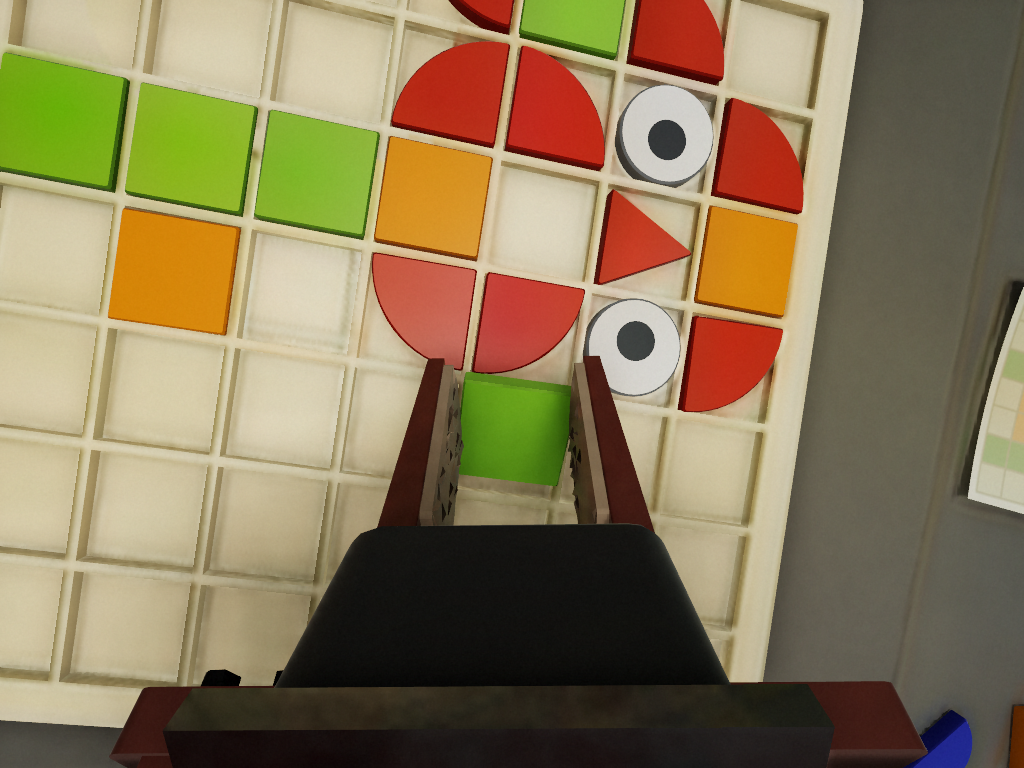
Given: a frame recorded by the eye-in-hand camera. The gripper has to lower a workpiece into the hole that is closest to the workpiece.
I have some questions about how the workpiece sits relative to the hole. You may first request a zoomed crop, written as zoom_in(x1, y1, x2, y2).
zoom_in(380, 240, 690, 550)
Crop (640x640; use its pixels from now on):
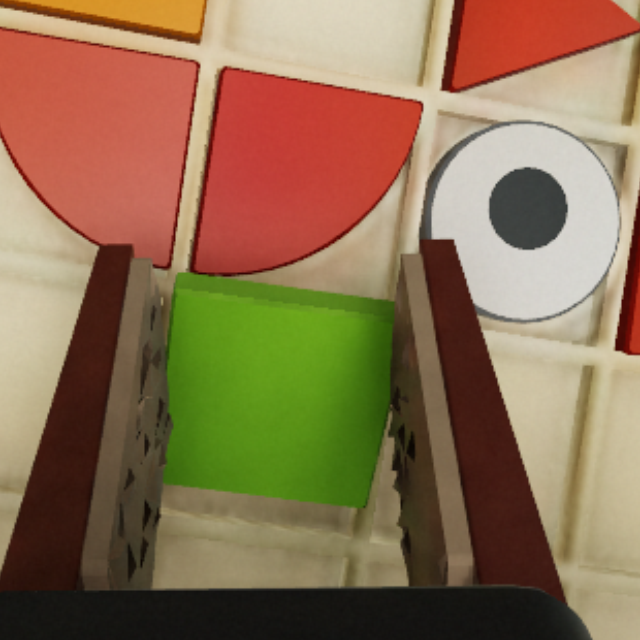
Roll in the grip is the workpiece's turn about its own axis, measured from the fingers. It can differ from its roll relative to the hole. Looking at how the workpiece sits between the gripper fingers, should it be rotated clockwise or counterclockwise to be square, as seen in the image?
Counterclockwise
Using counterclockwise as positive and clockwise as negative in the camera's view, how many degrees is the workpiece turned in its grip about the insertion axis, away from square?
-10°
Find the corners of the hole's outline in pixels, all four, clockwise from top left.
x=181, y=299, x=386, y=331, x=352, y=540, x=147, y=513
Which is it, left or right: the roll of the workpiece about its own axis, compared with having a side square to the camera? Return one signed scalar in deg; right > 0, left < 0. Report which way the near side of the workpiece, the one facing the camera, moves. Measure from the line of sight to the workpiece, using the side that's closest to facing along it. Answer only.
+8
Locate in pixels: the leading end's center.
x=275, y=385
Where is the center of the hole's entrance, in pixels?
x=268, y=421
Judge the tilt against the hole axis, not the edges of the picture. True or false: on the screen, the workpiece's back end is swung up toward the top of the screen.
False
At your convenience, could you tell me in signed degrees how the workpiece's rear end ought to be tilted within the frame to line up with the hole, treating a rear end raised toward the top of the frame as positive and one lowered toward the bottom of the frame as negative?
+26°
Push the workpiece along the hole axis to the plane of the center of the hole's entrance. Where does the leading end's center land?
x=266, y=377
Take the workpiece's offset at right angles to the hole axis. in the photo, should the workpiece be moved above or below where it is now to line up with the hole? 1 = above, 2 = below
2
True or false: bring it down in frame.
True
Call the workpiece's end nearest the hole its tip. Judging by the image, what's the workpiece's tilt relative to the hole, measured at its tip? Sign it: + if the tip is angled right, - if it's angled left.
7°
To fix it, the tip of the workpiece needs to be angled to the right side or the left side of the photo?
It needs to be angled to the left side.
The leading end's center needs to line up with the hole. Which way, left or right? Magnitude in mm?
0.2 mm right
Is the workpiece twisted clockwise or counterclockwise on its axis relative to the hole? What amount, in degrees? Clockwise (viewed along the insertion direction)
2 degrees counterclockwise
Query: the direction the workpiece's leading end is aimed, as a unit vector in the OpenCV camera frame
[0.01, -0.46, 0.89]
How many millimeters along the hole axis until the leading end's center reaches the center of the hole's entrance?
Unclear from nearly end-on: about 7 to 21 mm. A side view would help.
